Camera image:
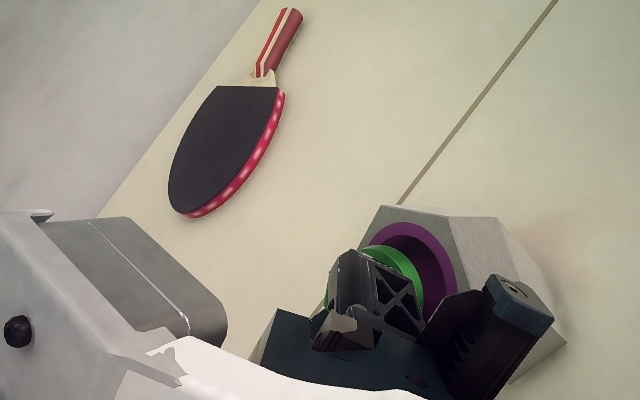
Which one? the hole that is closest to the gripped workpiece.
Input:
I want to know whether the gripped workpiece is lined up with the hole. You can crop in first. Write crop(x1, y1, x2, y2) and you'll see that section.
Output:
crop(290, 160, 530, 400)
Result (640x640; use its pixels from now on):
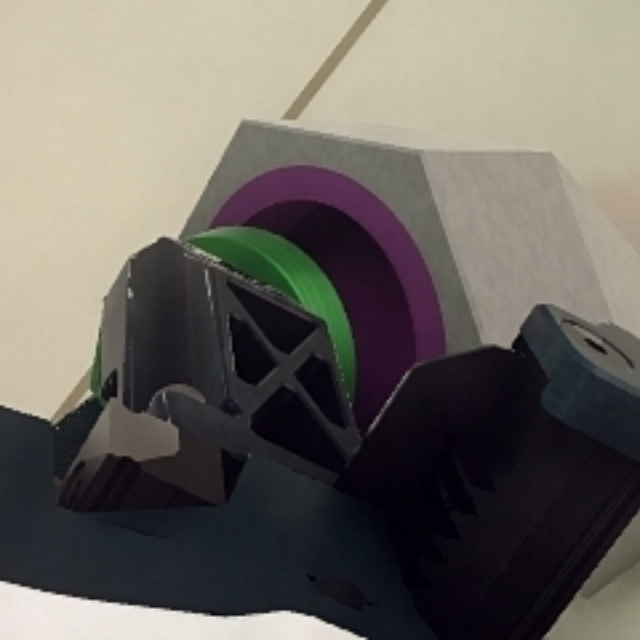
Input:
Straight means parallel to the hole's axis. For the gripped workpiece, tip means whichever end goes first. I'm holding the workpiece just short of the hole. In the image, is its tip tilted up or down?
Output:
Down
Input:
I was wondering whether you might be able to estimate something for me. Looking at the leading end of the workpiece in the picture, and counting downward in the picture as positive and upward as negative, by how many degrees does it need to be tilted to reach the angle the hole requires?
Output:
-3°
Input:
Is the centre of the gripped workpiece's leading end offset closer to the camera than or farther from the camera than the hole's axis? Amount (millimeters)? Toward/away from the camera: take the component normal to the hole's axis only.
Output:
5.2 mm farther
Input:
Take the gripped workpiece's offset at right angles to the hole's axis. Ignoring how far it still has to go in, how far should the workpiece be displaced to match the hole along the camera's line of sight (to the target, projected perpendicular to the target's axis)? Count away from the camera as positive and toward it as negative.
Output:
-5.2 mm
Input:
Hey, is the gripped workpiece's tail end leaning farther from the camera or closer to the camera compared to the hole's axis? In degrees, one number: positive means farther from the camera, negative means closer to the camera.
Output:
-12
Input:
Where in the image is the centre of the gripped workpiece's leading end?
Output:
(237, 363)
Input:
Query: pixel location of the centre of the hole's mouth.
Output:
(302, 339)
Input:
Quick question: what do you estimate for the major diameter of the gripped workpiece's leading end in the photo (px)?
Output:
279
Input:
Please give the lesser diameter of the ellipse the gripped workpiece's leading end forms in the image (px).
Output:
225
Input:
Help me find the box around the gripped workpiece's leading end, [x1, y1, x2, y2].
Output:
[131, 226, 358, 505]
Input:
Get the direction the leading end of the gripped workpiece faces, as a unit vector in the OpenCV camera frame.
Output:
[0.67, 0.12, 0.74]
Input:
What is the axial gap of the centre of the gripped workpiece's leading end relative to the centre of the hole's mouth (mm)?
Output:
9.7
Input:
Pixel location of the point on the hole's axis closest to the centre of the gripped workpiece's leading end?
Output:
(258, 344)
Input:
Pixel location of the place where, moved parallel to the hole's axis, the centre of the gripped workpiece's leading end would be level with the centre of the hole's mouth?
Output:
(281, 357)
